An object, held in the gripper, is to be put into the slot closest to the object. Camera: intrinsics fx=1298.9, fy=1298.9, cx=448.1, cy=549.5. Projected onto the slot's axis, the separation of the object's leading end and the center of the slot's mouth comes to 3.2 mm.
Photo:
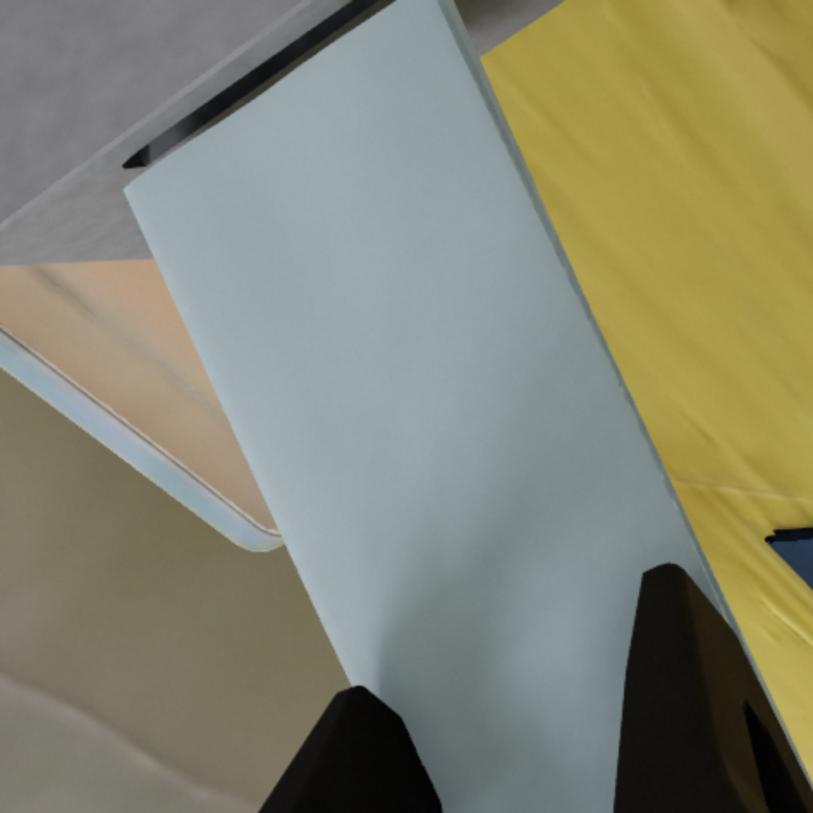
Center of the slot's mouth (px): (274, 63)
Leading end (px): (270, 87)
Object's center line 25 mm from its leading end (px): (372, 303)
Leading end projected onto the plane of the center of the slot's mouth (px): (256, 60)
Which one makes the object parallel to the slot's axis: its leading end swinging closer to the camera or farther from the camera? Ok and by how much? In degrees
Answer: 1° closer
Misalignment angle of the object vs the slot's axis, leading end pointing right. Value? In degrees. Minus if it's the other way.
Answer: 2
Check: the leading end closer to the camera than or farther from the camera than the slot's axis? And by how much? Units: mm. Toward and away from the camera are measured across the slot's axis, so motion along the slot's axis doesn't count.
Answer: 3.4 mm closer
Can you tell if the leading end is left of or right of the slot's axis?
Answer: Left
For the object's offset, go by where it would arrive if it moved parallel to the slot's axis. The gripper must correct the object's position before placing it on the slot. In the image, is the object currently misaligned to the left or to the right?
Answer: To the left
